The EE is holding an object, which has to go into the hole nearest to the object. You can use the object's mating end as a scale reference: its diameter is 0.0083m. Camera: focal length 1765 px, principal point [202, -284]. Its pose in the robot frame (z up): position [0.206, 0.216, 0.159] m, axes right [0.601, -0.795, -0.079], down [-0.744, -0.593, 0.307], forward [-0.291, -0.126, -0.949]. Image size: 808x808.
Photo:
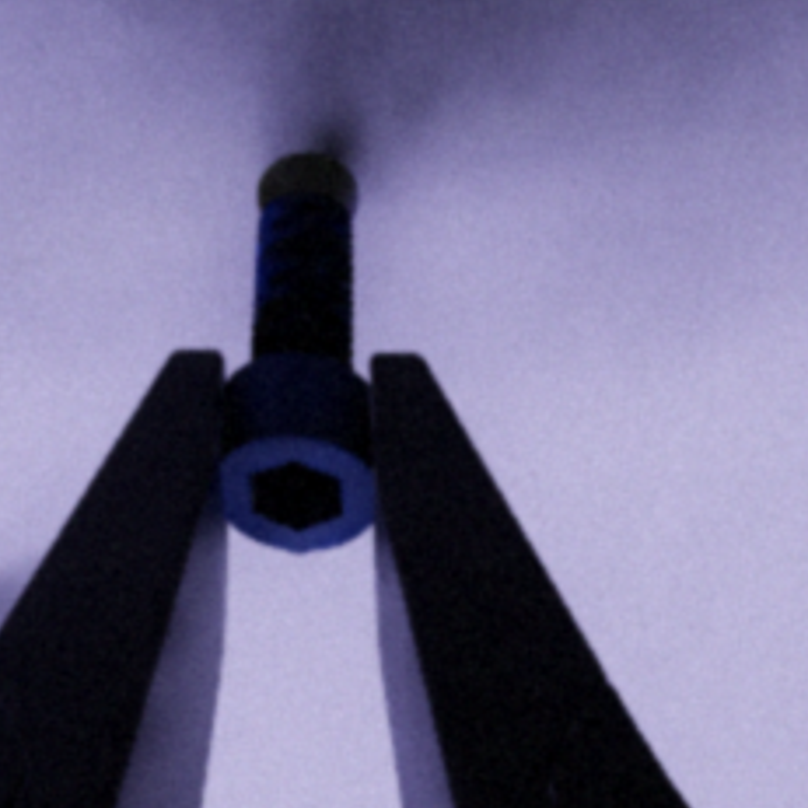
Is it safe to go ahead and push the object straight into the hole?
Not yet. Tilt the object's rear end 9° toward the viewer, pivoting on its leading end. Then guide it straight in.
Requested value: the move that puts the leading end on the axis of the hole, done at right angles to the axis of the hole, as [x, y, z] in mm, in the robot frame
[0.1, -0.1, 0.0]
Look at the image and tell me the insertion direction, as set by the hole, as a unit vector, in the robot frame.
[0.00, 0.00, -1.00]
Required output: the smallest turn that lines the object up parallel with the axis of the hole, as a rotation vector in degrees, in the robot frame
[-6, 8, 0]
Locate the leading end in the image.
[305, 221]
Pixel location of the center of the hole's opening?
[308, 197]
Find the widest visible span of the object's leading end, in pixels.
95 px
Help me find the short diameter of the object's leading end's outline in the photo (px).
71 px
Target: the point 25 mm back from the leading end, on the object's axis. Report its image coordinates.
[296, 457]
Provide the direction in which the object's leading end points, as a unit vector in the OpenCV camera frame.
[0.08, -0.46, 0.89]
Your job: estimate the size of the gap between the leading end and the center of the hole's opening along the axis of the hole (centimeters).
0.39 cm
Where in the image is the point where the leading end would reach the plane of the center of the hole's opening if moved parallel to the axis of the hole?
[306, 197]
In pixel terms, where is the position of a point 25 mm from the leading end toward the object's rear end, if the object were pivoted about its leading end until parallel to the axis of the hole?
[297, 415]
